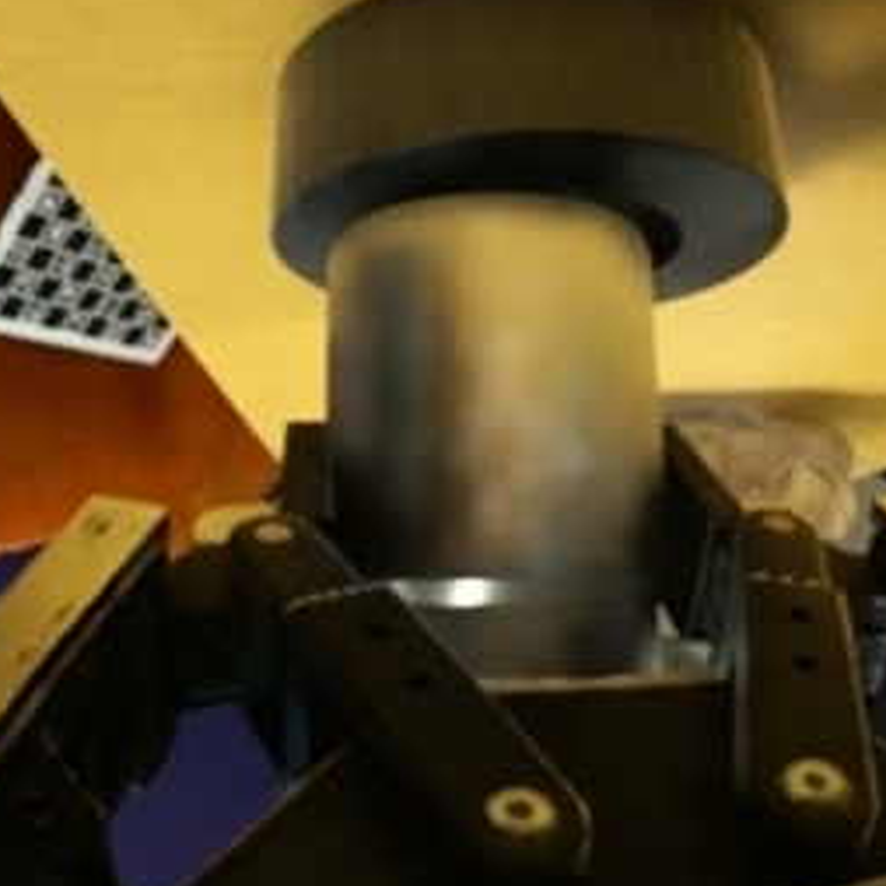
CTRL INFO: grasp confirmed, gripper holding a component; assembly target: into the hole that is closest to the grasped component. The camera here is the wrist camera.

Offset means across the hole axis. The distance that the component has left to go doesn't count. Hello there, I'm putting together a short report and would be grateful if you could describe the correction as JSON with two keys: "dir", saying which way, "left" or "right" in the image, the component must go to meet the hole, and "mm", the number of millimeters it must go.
{"dir": "right", "mm": 7}
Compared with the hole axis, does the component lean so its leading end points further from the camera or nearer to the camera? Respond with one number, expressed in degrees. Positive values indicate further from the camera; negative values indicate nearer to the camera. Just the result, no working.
-5
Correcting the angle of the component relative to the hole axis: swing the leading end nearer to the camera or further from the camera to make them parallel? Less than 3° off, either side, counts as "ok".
further
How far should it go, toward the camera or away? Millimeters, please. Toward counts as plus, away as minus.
-16 mm
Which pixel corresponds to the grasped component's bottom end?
[487, 233]
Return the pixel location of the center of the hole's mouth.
[531, 250]
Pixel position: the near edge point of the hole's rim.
[531, 189]
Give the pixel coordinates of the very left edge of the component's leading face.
[343, 239]
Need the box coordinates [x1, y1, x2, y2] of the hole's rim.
[377, 188, 684, 296]
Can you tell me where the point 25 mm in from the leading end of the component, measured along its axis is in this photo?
[492, 382]
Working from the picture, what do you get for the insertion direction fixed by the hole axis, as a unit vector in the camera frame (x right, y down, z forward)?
[0.01, -0.97, 0.23]
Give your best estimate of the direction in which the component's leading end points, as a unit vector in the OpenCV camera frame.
[0.00, -0.99, 0.14]
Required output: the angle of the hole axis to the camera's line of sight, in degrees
70°
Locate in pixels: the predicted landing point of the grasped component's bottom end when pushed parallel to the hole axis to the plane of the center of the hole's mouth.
[487, 219]
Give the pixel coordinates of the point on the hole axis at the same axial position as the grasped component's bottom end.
[531, 263]
